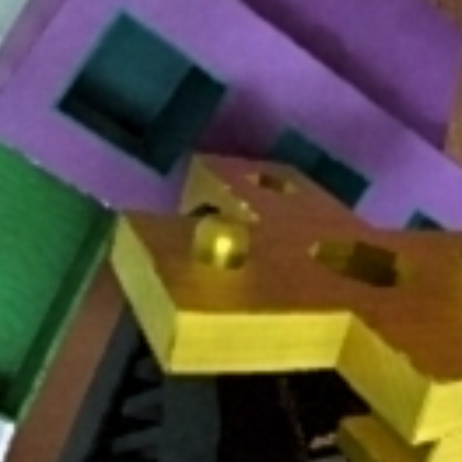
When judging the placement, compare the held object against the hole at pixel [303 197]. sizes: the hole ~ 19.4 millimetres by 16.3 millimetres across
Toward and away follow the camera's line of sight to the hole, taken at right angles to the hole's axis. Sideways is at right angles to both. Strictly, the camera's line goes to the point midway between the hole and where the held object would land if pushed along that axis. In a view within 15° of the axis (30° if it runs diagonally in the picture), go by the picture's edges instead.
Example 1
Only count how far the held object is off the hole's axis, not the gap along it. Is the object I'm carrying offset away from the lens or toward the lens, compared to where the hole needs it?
It's offset toward the lens.

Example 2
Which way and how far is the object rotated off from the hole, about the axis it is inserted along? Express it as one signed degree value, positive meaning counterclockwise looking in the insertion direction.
+22.2°

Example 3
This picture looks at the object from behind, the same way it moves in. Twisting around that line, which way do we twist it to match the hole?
Clockwise.

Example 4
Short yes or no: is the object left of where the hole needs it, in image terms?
Yes
